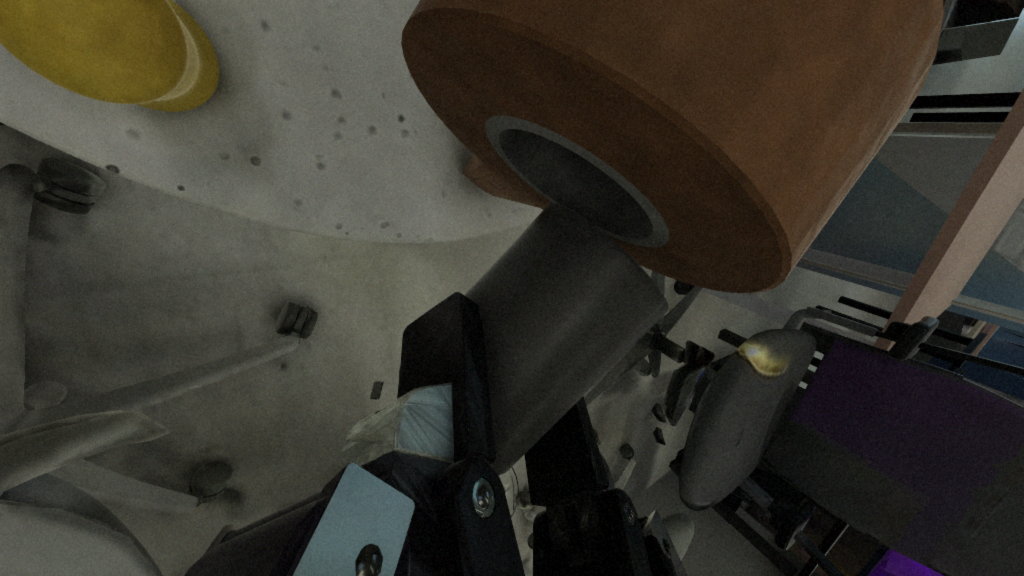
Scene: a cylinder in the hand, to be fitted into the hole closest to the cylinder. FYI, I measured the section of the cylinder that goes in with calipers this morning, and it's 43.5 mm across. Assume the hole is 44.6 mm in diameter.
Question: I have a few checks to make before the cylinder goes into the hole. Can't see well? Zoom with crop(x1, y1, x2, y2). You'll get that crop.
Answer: crop(410, 70, 790, 450)
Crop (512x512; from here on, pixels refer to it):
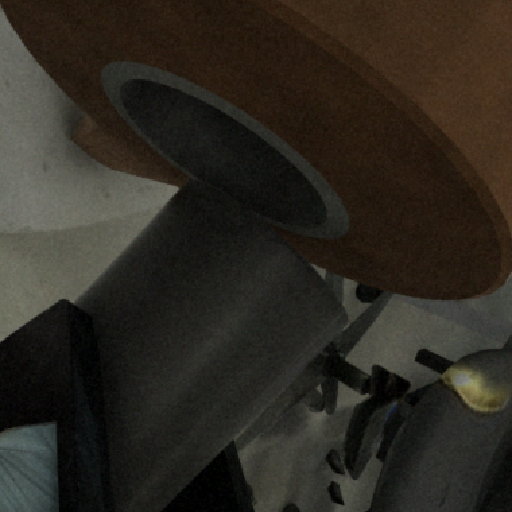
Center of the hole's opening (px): (218,161)
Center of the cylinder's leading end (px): (264,251)
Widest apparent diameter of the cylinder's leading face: 214 px
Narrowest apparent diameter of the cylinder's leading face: 39 px
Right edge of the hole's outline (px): (321,225)
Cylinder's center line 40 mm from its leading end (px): (133,387)
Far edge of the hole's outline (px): (212,188)
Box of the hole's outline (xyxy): [119, 79, 327, 227]
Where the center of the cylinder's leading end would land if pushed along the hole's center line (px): (285,220)
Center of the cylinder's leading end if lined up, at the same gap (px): (195,196)
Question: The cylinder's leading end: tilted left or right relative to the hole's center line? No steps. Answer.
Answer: Right
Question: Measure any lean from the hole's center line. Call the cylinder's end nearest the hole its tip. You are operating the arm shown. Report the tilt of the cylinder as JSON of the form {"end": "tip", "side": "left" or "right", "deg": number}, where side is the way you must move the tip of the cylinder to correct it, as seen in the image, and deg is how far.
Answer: {"end": "tip", "side": "left", "deg": 10.0}
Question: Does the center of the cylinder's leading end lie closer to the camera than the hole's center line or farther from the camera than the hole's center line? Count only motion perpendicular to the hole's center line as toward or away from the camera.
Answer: Farther
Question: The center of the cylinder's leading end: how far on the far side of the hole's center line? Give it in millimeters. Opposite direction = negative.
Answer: 11
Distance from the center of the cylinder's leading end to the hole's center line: 20 mm
